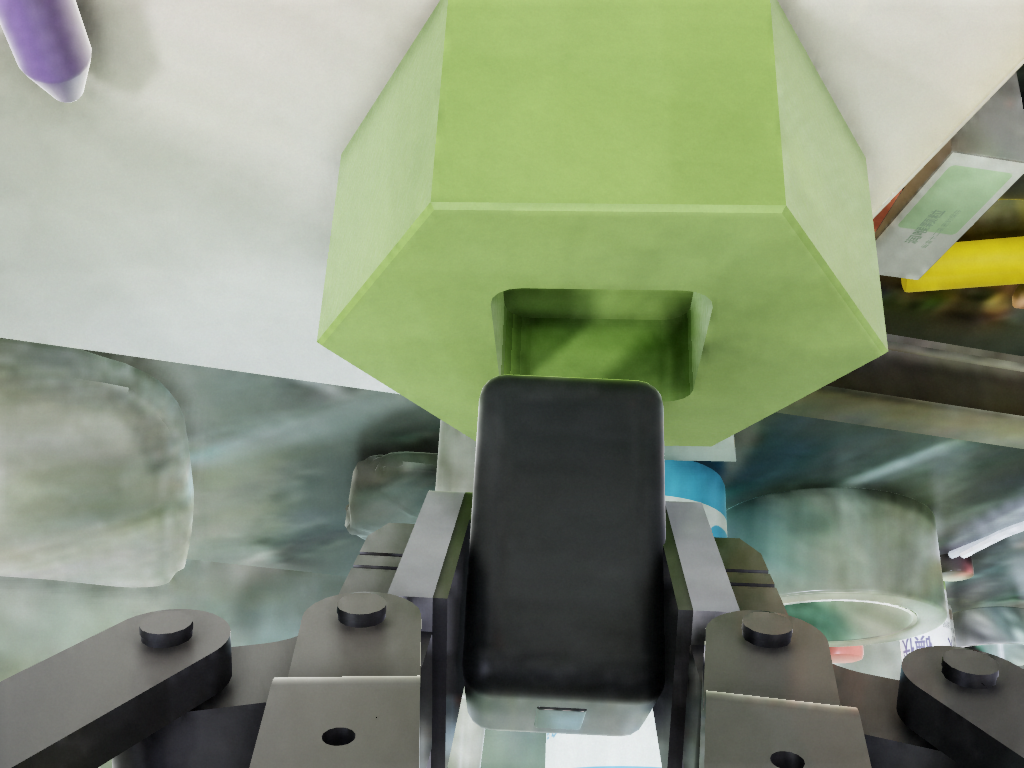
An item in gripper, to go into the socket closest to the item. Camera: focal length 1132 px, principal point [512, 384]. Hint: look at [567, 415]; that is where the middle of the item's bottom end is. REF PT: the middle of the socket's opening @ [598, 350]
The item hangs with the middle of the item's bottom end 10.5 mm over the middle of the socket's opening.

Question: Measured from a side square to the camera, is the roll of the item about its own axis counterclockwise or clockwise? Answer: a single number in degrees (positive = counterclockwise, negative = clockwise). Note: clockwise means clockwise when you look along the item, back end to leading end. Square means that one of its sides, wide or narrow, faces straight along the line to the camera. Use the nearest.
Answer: -2.4
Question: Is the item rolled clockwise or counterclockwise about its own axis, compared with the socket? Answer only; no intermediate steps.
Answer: clockwise
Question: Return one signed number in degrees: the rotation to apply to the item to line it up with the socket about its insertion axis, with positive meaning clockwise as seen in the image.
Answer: -2.9
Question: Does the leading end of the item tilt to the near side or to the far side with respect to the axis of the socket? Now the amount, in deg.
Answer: 1.4 degrees to the far side
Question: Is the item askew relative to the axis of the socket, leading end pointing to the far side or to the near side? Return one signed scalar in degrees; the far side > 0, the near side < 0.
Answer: 1.4
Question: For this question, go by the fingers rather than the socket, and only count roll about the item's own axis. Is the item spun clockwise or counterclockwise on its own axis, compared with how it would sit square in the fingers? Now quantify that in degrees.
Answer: 1.8 degrees clockwise
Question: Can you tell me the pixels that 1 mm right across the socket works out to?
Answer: 6.9
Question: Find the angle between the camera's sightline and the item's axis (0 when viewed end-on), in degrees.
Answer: 64.4
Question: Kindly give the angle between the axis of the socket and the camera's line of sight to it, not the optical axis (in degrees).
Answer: 62.5
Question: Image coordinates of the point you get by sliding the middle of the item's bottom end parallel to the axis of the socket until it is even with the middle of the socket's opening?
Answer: [568, 349]
